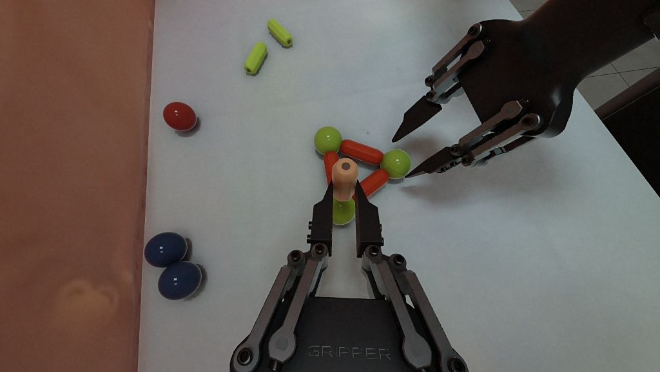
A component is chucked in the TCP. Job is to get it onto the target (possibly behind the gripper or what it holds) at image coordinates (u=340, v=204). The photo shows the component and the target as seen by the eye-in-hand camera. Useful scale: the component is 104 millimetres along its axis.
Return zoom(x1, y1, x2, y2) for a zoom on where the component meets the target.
zoom(280, 160, 380, 260)
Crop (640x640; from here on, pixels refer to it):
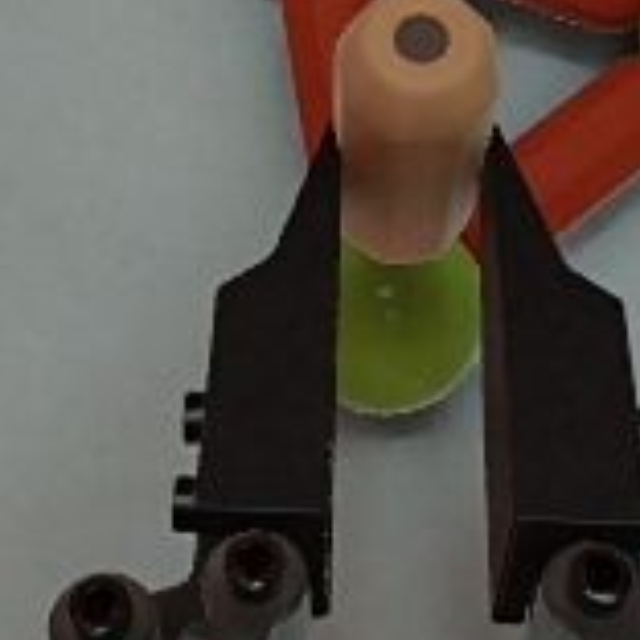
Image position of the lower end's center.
(392, 280)
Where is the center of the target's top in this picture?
(389, 283)
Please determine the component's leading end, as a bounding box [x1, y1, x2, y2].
[298, 194, 484, 372]
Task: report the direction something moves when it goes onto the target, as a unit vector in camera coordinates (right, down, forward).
[-0.01, 0.34, 0.94]
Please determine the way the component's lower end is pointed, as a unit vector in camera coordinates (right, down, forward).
[0.01, 0.40, 0.92]
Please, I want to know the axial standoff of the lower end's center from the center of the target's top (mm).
2.1 mm
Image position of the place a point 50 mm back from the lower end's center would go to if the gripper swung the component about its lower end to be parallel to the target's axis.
(417, 173)
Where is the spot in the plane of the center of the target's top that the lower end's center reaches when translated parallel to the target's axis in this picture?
(391, 284)
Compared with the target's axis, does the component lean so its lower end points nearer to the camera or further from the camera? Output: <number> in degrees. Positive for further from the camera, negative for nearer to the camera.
-4
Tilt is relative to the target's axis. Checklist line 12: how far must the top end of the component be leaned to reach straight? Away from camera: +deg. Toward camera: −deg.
-4°
